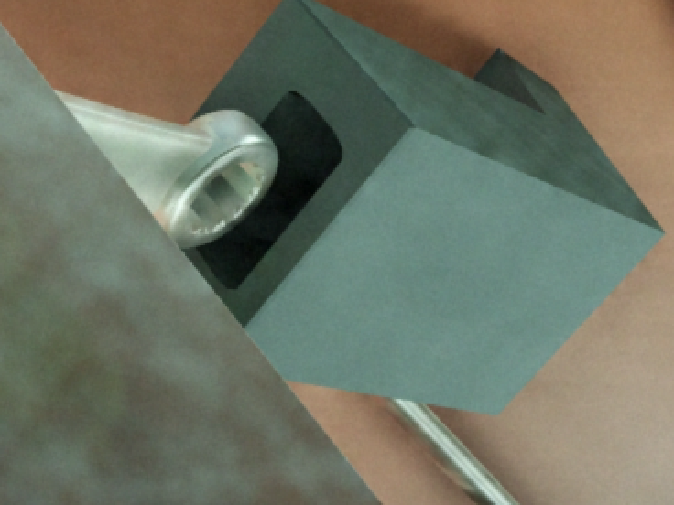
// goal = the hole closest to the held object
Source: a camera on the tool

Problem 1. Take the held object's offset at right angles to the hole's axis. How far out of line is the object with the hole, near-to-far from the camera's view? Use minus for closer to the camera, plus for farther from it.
+1.0 mm
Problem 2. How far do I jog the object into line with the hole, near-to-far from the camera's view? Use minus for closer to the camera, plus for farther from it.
-1.0 mm
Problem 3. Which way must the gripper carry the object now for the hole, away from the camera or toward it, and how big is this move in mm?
Toward the camera, 1.0 mm.
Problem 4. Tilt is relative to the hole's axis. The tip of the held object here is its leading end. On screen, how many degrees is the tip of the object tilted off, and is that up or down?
2°, up
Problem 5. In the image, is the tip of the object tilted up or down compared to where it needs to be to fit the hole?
up
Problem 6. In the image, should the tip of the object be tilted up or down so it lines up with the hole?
down
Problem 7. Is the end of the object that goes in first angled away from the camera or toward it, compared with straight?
away
